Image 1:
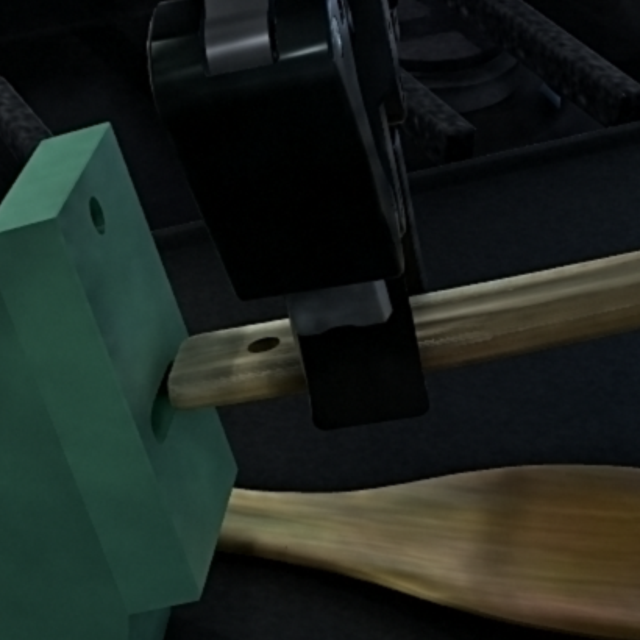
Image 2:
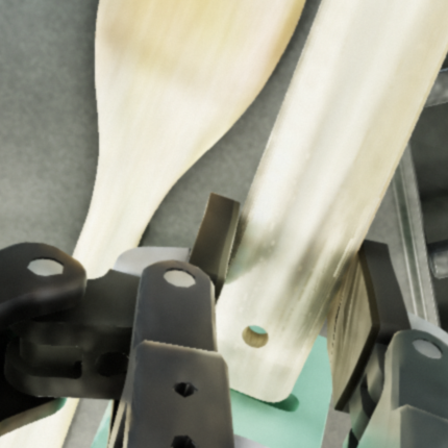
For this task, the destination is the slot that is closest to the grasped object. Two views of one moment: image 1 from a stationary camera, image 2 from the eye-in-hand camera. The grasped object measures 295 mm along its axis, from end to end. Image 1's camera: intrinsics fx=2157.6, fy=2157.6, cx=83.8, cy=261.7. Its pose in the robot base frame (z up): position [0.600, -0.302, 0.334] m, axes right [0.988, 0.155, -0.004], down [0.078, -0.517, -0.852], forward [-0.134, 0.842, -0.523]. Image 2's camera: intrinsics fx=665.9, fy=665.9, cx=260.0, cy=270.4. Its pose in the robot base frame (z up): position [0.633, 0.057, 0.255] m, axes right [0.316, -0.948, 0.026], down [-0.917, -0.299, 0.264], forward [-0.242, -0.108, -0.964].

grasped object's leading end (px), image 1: [177, 374]
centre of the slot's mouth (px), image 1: [167, 400]
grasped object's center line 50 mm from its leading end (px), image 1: [433, 316]
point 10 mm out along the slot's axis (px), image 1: [216, 388]
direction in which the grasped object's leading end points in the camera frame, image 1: [-0.93, 0.23, 0.30]
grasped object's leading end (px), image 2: [236, 382]
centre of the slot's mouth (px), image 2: [249, 386]
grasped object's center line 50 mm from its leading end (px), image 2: [302, 221]
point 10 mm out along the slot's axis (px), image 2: [260, 359]
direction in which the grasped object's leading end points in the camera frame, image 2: [-0.30, 0.77, 0.56]
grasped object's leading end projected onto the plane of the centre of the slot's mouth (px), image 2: [233, 389]
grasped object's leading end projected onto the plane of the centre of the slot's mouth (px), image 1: [164, 377]

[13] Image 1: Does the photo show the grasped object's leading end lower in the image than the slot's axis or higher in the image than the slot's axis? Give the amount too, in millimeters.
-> higher, 4.3 mm

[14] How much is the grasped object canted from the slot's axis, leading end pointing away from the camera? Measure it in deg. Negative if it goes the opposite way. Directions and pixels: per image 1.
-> -1

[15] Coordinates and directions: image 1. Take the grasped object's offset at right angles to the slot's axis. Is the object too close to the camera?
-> No.

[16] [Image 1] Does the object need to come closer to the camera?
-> Yes.

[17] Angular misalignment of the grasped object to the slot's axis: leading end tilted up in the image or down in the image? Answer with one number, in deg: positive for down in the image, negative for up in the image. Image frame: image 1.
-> -1
